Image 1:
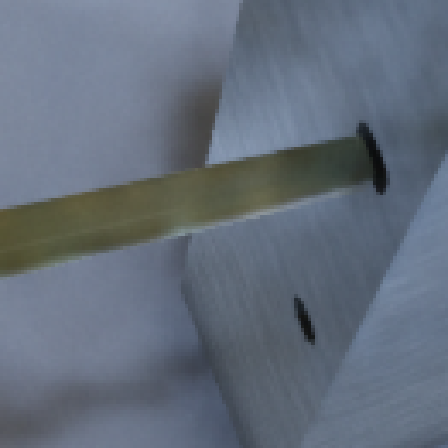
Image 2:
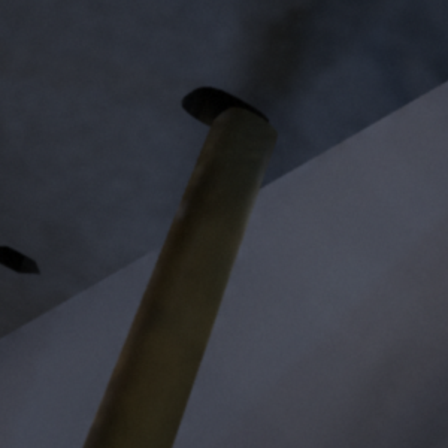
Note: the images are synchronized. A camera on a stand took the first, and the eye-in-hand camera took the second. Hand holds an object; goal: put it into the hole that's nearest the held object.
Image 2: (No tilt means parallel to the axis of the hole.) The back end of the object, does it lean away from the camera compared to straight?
No
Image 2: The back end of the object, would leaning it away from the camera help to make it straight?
Yes
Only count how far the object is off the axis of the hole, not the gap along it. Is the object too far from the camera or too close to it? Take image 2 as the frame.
Too close to the camera, by 2.4 mm.
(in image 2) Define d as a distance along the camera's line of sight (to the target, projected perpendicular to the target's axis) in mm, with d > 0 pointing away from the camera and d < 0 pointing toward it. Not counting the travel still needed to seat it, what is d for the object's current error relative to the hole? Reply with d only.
-2.4
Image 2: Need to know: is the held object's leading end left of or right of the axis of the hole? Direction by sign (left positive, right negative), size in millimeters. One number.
-1.6
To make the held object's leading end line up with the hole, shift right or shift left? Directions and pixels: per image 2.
Left
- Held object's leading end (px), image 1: (359, 162)
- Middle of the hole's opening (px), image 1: (371, 158)
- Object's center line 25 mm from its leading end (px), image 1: (55, 231)
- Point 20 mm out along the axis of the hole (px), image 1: (133, 241)
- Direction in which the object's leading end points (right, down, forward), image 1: [0.90, -0.16, 0.41]
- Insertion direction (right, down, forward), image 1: [0.92, -0.29, 0.25]
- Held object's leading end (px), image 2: (244, 130)
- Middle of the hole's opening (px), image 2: (224, 113)
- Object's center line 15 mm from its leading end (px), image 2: (176, 314)
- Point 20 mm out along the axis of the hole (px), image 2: (117, 379)
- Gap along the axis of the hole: 1.8 mm
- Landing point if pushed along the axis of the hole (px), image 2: (253, 107)
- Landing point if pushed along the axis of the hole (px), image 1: (381, 155)
